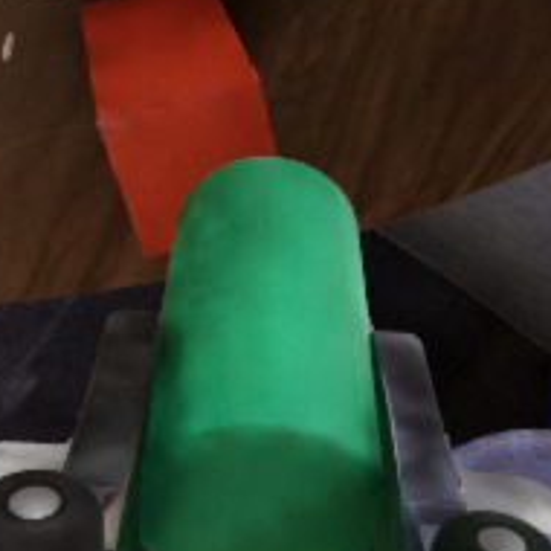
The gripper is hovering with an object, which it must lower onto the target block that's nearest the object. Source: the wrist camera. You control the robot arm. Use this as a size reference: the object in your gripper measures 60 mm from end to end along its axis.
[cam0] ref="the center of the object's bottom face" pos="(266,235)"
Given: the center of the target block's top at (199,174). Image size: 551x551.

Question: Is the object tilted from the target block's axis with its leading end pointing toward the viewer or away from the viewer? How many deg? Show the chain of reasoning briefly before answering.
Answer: If it were straight, the object would be seen about 34° from end-on
It's seen about 31° from end-on
Its rear end leans 34 - 31 = 3° toward the viewer, so its leading end points away from the viewer
Final answer: Away, 3 degrees

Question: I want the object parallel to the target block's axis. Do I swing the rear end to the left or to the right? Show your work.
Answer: Leading end at (266,235)
50 mm back along its center line: (260,452)
If it were straight, that would be at (348,451)
The difference has a component of 83.4 px to the left
At about 8.37 px/mm, that's 83.4 / 8.37 = 10.0 mm
Its rear end leans asin(10.0 / 50) = 12° that way, so its leading end points to the right
Final answer: Right
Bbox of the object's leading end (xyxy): [175, 153, 357, 308]
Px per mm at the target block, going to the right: 5.6
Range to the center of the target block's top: 18.0 cm
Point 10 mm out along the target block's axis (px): (208,201)
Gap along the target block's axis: 25.2 mm
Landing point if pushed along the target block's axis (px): (238,162)
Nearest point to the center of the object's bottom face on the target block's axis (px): (222,248)
